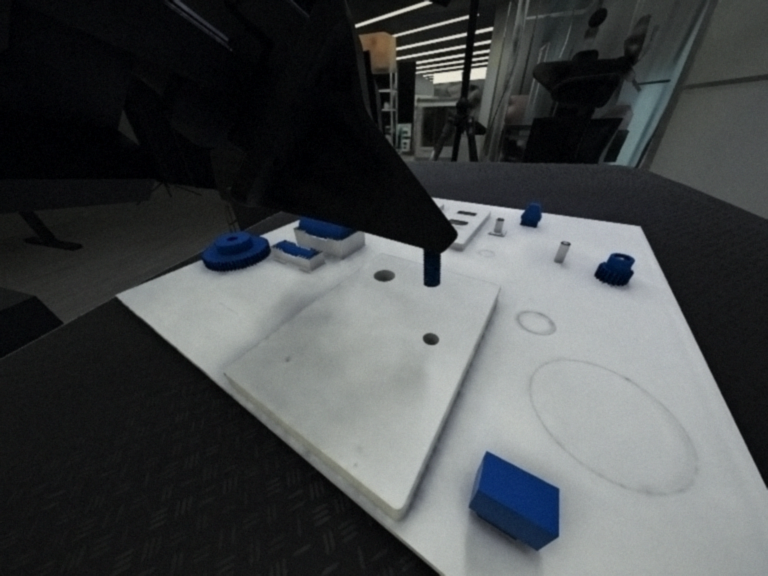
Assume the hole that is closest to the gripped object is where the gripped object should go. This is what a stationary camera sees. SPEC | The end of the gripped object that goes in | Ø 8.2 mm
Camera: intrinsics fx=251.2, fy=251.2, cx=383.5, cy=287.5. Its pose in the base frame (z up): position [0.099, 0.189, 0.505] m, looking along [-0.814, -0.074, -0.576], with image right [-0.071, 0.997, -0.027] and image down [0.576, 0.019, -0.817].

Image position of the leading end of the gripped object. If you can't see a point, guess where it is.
[431, 283]
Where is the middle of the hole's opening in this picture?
[431, 338]
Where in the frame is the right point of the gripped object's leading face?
[440, 284]
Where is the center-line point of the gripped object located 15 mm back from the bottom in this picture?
[432, 254]
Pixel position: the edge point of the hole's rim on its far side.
[431, 333]
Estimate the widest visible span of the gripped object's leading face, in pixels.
17 px
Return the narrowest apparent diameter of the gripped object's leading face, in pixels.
7 px
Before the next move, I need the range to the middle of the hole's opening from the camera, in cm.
14.8 cm
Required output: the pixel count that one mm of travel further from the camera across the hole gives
1.3
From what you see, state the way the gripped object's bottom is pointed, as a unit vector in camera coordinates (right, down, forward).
[0.08, 0.90, 0.43]
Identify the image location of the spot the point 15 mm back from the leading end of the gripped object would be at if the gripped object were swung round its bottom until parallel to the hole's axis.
[434, 257]
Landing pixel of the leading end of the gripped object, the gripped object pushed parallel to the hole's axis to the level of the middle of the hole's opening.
[426, 334]
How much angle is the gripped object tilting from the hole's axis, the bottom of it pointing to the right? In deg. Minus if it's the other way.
5
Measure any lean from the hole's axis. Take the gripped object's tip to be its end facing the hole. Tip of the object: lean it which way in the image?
Left
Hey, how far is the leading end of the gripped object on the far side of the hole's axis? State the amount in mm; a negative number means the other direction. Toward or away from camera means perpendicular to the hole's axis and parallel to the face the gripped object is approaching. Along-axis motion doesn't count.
3.1
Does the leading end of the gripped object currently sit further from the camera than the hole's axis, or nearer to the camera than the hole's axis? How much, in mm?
Further, 3.1 mm
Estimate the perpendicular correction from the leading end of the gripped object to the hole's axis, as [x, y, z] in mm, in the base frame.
[3.5, 2.1, 0.0]
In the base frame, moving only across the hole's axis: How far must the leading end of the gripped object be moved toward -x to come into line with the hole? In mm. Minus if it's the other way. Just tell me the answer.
-3.5
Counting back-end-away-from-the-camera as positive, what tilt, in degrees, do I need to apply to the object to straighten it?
-9 degrees
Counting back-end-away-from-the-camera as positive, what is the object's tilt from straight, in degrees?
9 degrees
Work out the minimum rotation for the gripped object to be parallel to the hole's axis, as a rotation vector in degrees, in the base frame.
[-4, 10, 0]
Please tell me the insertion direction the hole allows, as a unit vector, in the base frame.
[0.00, 0.00, -1.00]
